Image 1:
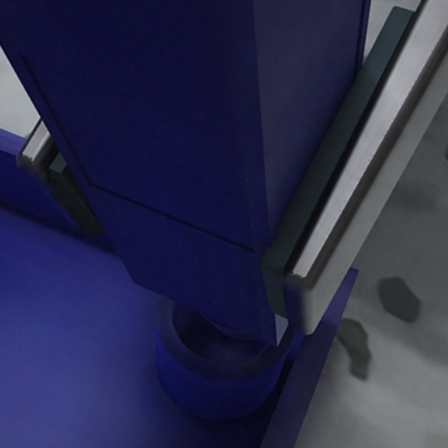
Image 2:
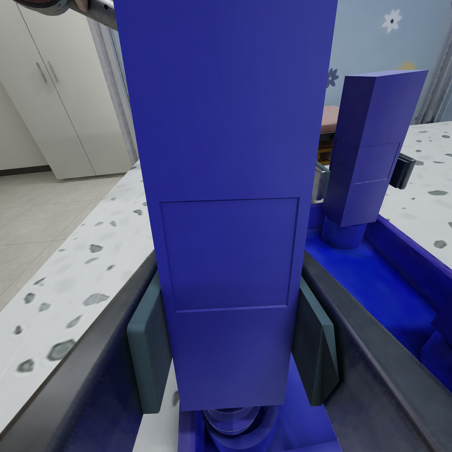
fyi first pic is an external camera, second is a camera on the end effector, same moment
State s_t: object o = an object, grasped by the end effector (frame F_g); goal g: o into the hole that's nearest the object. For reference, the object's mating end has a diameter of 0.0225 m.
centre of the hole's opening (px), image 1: (226, 313)
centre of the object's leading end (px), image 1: (247, 297)
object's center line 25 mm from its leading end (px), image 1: (239, 249)
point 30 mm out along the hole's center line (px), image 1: (239, 237)
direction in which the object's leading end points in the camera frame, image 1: [0.07, 0.43, 0.90]
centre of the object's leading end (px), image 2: (230, 403)
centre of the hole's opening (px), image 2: (238, 395)
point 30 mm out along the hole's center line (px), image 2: (232, 362)
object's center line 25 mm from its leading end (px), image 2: (229, 360)
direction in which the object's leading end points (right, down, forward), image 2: [0.02, 0.92, 0.39]
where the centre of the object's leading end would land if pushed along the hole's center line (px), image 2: (231, 407)
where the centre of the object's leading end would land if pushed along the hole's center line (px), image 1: (245, 306)
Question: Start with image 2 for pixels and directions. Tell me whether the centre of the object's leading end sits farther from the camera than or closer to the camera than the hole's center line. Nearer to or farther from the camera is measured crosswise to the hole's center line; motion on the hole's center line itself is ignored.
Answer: closer
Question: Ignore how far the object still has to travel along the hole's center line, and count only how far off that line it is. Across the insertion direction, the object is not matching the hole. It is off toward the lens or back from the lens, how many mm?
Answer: Toward the lens, 3.2 mm.
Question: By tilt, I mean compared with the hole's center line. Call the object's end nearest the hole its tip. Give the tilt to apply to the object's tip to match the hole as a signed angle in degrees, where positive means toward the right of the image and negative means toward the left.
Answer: +7.1°
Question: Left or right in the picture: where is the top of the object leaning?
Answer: Right
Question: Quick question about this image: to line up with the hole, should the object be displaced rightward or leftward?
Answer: It should be displaced rightward.
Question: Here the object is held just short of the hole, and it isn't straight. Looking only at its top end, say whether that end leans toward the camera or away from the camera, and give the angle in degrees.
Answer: Away from the camera, 11.1°
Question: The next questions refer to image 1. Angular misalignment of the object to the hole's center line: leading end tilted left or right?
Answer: right
